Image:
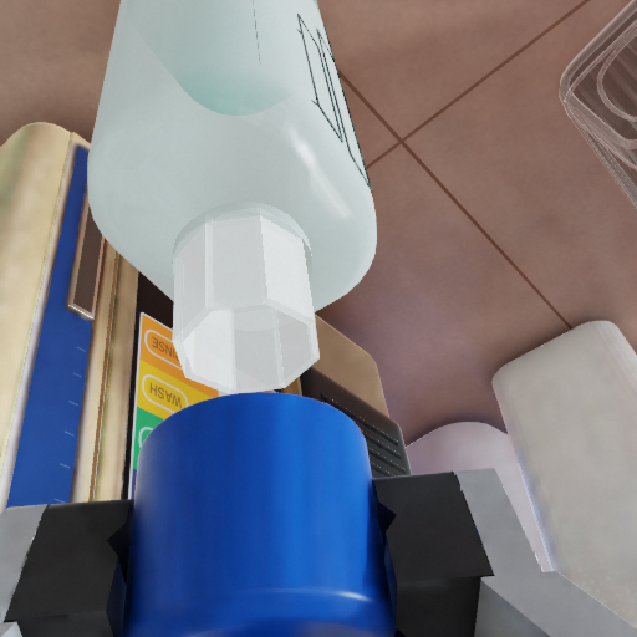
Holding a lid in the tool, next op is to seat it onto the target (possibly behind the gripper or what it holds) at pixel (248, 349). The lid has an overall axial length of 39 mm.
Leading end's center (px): (254, 456)
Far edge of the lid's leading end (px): (257, 510)
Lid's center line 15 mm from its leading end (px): (259, 571)
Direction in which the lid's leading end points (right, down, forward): [-0.10, -0.73, 0.68]
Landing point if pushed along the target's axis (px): (246, 326)
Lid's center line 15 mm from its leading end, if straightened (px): (261, 570)
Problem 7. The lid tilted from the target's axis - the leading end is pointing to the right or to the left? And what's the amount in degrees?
1° right
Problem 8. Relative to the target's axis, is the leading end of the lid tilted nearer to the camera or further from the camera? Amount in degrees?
1° nearer
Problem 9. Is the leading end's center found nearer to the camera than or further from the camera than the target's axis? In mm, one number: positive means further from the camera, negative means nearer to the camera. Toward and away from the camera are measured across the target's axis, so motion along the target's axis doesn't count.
-5.5
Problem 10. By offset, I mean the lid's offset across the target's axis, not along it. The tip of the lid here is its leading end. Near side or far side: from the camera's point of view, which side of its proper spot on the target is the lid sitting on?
Near side
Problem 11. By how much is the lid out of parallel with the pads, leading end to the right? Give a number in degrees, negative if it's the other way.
-1
